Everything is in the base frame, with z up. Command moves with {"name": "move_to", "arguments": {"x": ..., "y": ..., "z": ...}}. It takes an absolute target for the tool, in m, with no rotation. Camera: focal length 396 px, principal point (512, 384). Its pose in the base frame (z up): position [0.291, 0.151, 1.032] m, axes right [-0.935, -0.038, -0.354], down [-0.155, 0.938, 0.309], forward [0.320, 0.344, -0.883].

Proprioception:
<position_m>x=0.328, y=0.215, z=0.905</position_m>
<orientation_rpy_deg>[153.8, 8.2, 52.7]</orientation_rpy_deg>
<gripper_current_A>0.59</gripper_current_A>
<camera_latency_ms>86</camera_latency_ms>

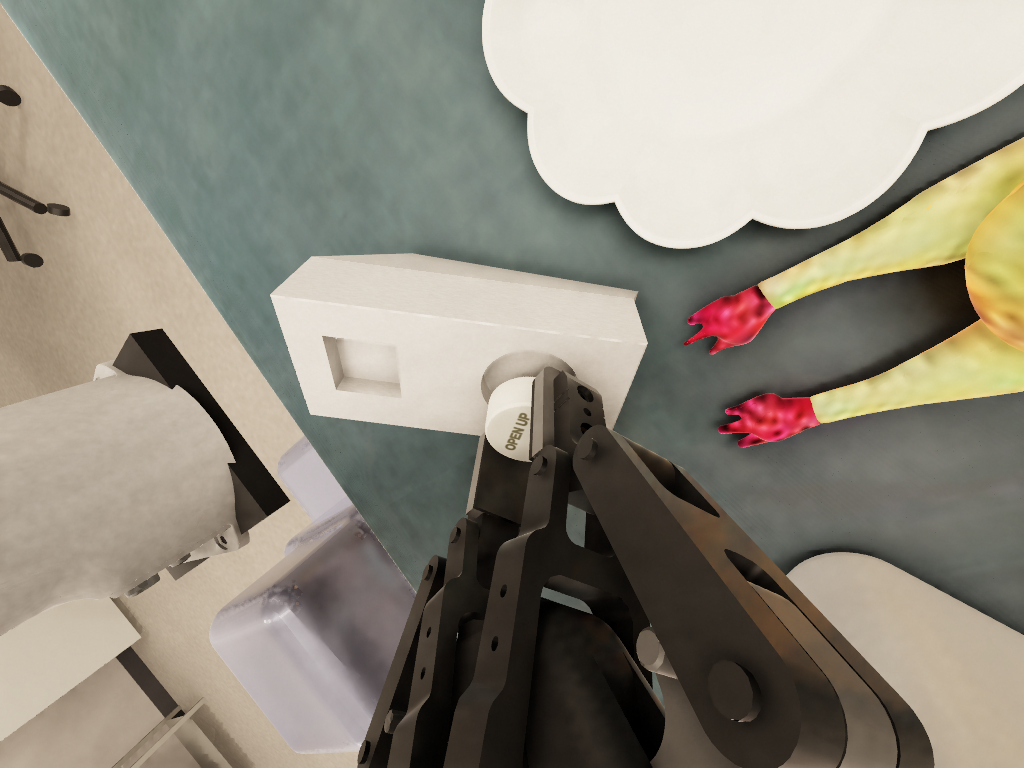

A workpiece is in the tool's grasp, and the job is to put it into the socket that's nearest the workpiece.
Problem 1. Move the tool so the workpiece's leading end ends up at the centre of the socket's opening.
{"name": "move_to", "arguments": {"x": 0.329, "y": 0.208, "z": 0.904}}
